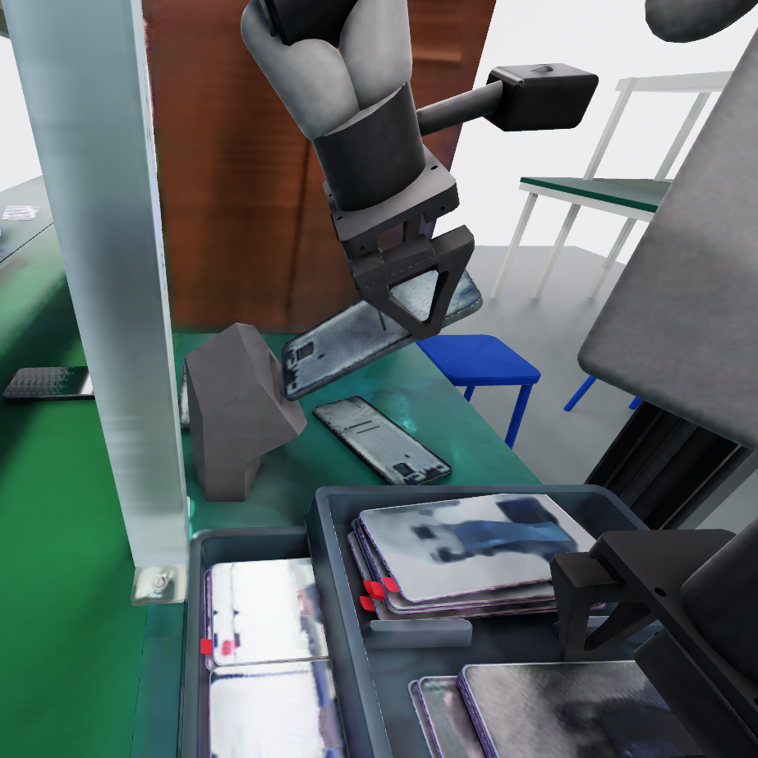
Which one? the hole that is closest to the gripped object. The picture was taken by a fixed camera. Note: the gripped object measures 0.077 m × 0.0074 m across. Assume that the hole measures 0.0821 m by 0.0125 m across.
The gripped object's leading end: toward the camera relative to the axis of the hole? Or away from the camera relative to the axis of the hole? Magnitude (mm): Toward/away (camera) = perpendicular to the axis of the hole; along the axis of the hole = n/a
Hard to tell from this view: probably between 5 mm toward and 14 mm away. I'd look again from closer, or from another side.

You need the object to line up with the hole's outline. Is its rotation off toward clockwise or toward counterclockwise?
It's off toward counterclockwise.

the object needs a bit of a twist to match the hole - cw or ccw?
cw

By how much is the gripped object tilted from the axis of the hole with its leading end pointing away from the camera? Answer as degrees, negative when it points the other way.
9

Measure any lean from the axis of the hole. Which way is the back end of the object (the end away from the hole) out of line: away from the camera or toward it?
Toward it

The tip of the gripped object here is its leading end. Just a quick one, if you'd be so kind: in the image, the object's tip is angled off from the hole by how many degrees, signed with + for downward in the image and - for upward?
-2°

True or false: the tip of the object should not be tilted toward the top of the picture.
True
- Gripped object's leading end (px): (283, 373)
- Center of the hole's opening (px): (275, 377)
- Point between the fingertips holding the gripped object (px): (415, 306)
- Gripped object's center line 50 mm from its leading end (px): (332, 347)
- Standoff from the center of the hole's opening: 8 mm
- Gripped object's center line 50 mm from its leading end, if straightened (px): (332, 345)
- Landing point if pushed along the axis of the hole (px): (276, 377)
